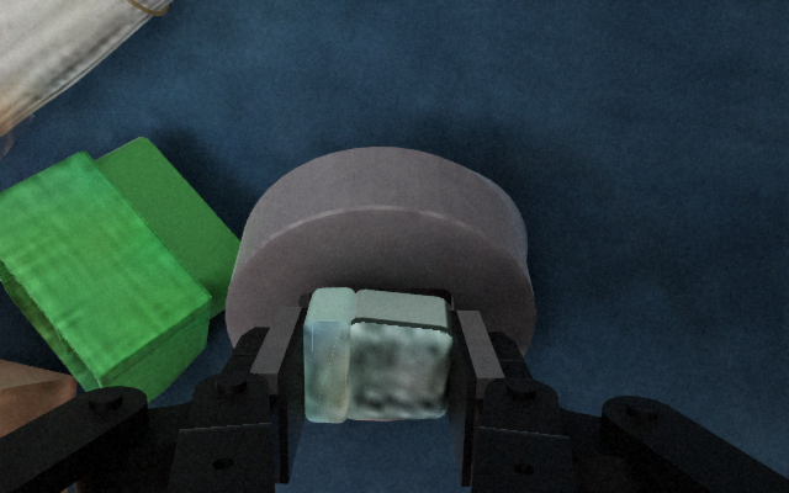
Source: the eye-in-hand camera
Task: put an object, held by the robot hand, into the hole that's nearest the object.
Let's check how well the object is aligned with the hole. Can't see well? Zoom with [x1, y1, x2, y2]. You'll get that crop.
[230, 200, 500, 470]
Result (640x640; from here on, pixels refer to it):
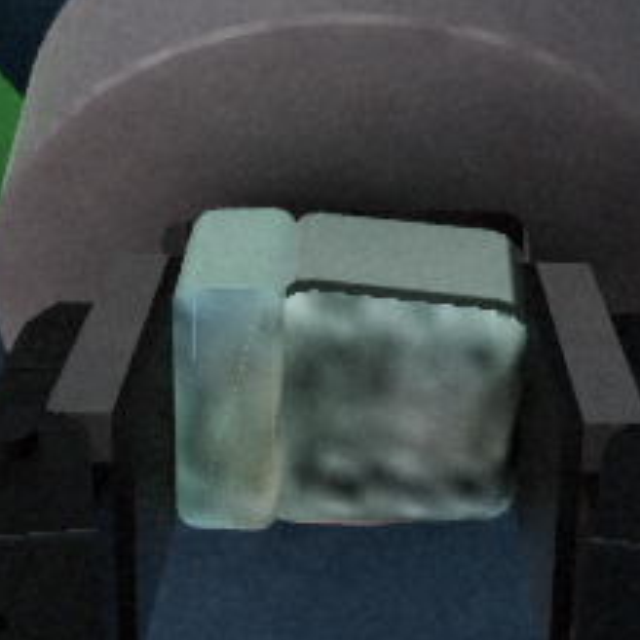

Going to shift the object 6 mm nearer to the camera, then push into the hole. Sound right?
Not yet. That move goes the wrong way. Tilt the object's rear end 21 deg further from the camera, pivoting on its leading end. Roll it 8 deg anticlockwise, as seen from its rear end. Shift the object 6 mm further from the camera. Then push it straight in.

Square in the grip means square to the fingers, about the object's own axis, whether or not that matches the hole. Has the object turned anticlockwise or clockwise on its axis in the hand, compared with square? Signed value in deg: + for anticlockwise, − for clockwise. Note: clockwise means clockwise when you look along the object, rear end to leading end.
-1

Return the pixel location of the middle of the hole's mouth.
(356, 309)

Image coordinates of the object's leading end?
(353, 320)

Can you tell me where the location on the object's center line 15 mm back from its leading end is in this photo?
(352, 391)

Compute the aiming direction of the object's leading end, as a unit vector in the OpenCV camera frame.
[-0.01, -0.32, 0.95]

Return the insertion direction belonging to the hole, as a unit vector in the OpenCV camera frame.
[0.00, -0.65, 0.76]

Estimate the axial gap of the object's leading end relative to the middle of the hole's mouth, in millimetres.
7

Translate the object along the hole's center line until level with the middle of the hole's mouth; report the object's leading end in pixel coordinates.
(354, 271)
